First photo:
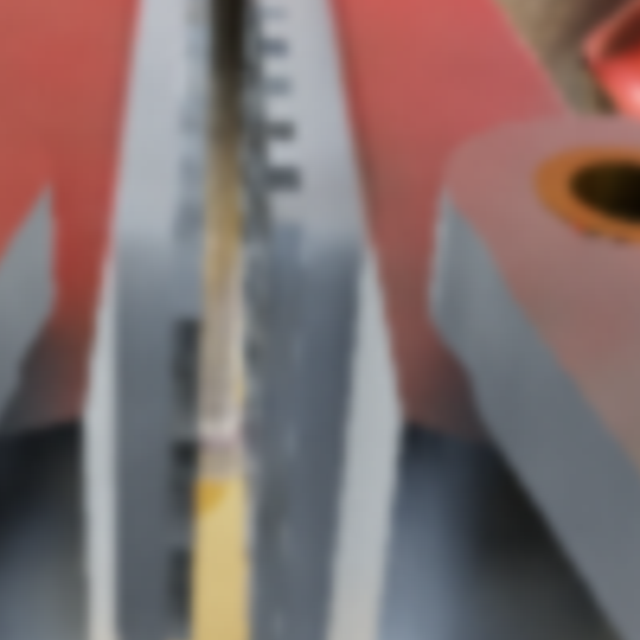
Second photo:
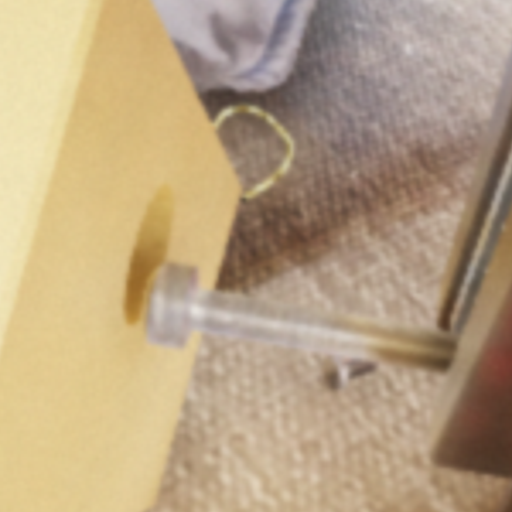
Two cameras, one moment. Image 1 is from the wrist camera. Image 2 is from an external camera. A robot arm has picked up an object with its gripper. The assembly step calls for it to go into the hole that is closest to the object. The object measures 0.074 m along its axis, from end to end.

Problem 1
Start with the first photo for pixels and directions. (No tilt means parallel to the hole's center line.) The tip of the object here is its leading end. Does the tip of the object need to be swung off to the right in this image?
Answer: No.

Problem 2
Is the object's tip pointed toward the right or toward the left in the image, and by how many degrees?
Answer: Toward the right, 6°

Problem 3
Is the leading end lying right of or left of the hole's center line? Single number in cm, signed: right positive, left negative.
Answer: 0.47

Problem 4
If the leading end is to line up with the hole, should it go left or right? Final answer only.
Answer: left

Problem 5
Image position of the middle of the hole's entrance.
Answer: (147,474)

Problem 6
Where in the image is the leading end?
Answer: (212,465)

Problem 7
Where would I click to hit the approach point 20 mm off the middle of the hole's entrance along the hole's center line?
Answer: (178,241)

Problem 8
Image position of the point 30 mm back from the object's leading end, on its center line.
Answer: (224,94)

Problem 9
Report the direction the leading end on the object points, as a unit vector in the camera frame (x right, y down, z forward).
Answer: [-0.02, 0.86, 0.50]

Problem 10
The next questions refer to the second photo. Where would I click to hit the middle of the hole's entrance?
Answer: (149,254)

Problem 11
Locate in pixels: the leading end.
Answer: (147,300)

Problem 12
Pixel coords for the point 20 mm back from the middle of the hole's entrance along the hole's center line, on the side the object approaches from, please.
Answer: (372,313)

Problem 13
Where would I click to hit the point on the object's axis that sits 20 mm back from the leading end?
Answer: (382,342)

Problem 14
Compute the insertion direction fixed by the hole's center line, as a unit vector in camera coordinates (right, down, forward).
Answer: [-0.96, -0.25, 0.12]

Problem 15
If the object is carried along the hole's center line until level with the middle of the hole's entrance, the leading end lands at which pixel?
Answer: (130,296)

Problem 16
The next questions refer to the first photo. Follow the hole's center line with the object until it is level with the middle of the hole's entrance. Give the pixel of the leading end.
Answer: (209,481)

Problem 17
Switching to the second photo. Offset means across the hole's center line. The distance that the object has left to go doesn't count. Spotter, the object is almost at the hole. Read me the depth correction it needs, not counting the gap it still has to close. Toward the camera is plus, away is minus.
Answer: -2.8 mm

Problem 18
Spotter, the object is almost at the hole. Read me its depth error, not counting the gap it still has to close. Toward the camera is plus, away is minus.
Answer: +2.8 mm
